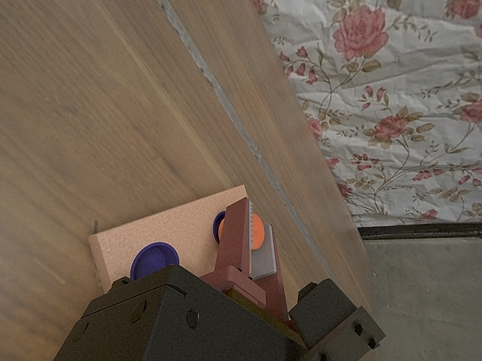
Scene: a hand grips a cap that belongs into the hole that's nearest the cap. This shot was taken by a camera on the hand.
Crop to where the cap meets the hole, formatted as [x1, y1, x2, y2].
[160, 190, 260, 290]
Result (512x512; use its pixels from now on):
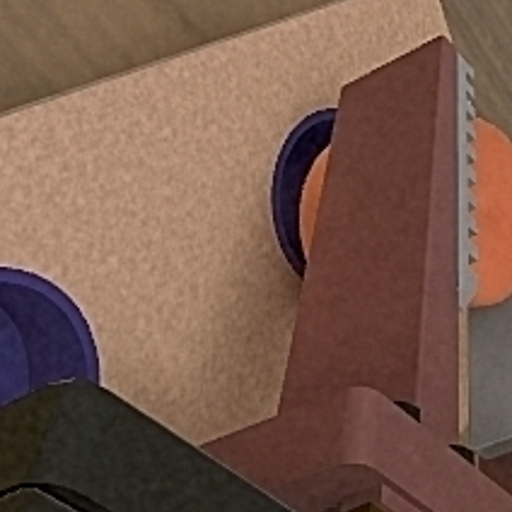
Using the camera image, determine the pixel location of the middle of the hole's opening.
(341, 199)
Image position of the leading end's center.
(361, 222)
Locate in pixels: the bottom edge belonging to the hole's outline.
(347, 284)
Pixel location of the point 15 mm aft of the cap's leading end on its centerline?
(434, 214)
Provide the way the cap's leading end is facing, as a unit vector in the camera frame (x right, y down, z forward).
[-0.76, 0.25, 0.60]
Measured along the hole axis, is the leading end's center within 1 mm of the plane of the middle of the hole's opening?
no
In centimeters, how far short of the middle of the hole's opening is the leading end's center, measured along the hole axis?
1.10 cm
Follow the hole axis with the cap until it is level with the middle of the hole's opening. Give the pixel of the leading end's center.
(314, 226)
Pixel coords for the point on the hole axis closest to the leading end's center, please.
(388, 194)
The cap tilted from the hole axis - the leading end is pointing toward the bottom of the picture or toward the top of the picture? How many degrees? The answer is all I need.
down, 1 degree
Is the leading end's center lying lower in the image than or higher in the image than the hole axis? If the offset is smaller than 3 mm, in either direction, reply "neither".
lower
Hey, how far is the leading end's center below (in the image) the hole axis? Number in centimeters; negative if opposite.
0.40
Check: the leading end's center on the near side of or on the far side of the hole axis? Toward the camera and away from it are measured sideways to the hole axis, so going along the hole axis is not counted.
near side
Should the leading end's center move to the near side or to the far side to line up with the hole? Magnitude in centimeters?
far side, 0.67 cm
